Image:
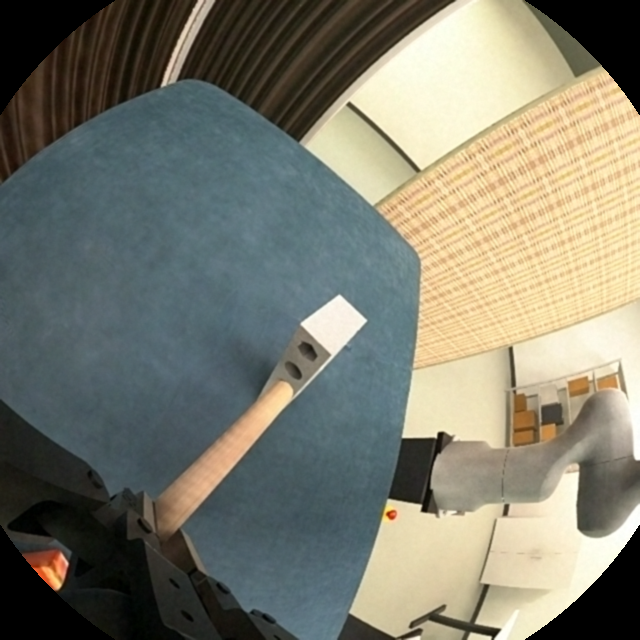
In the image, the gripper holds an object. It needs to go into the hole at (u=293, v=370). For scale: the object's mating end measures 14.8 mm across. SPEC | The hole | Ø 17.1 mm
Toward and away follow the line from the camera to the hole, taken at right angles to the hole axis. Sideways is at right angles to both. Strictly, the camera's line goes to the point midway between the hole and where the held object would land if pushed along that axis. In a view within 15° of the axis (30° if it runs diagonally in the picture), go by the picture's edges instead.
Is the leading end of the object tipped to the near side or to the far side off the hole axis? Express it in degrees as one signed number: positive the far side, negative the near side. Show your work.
If it were straight, the object would be seen about 65° from end-on
It's seen about 44° from end-on
Its rear end leans 65 - 44 = 21° to the near side, so its leading end points to the far side
Final answer: 21
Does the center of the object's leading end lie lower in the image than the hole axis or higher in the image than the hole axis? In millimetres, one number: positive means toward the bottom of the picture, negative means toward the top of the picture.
5.5
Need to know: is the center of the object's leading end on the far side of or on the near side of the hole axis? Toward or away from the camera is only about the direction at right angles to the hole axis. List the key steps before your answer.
Leading end at (284, 388), hole at (293, 370)
Gap along the axis ≈ 21.0 mm
Pushed straight in, it lands at (304, 370)
Its miss has a component of 7.9 px to the near side
Scale that way ≈ 0.68 px/mm
Offset = 7.9 / 0.68 = 11.6 mm
Final answer: Near side
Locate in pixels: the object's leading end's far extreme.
(279, 393)
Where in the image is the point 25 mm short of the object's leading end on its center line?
(265, 409)
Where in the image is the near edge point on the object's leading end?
(290, 383)
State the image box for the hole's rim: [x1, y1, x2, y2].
[284, 361, 302, 379]
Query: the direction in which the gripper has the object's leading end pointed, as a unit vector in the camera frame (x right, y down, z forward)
[0.35, -0.31, 0.88]
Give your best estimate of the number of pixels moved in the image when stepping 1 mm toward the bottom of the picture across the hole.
1.3
